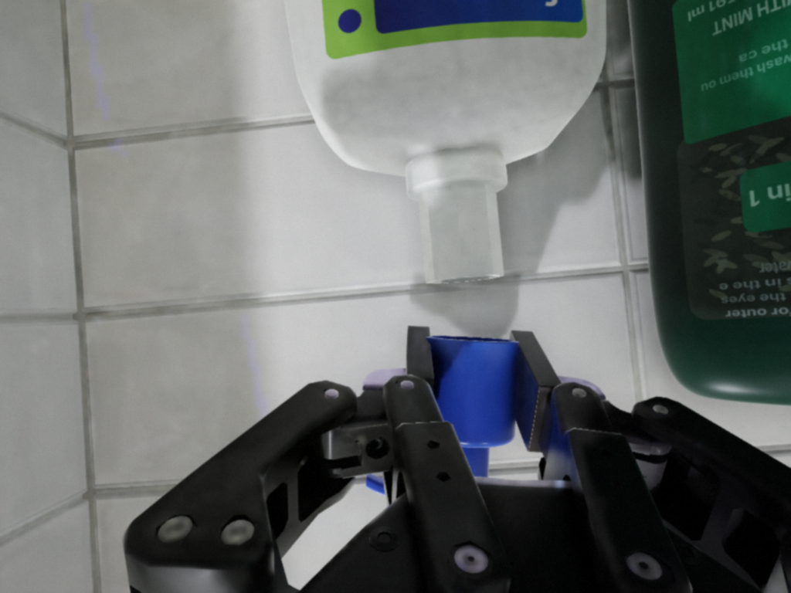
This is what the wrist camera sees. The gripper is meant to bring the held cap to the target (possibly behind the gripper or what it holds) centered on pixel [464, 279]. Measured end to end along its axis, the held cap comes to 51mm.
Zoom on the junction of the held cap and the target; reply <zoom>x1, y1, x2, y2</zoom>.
<zoom>330, 230, 610, 510</zoom>
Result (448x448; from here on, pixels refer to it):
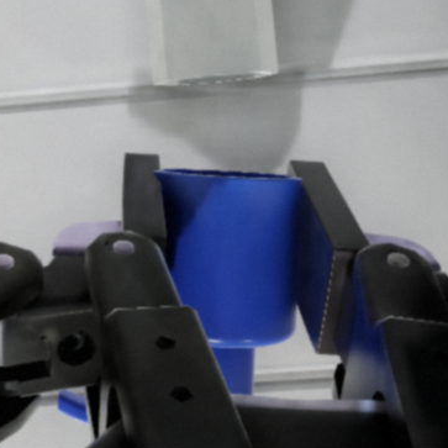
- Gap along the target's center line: 19.1 mm
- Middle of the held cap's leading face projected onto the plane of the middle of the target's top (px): [217, 78]
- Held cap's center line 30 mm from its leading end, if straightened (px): [239, 324]
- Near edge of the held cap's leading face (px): [226, 177]
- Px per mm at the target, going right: 5.0
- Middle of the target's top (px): [215, 79]
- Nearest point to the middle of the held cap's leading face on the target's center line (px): [223, 173]
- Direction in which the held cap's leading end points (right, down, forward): [0.05, -1.00, 0.03]
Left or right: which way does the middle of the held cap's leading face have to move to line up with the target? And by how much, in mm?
Left, 0.5 mm
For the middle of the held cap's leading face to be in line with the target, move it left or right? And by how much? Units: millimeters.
Left, 0.5 mm
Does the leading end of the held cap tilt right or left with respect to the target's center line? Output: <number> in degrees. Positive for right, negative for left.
7
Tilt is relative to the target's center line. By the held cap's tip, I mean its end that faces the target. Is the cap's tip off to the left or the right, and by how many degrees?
The right, 7°
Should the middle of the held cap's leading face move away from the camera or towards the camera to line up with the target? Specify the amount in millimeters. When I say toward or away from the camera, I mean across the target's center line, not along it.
Unclear from this view: somewhere between 7.0 mm towards and 9.0 mm away. A closer look or another angle would help.
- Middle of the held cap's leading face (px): [226, 173]
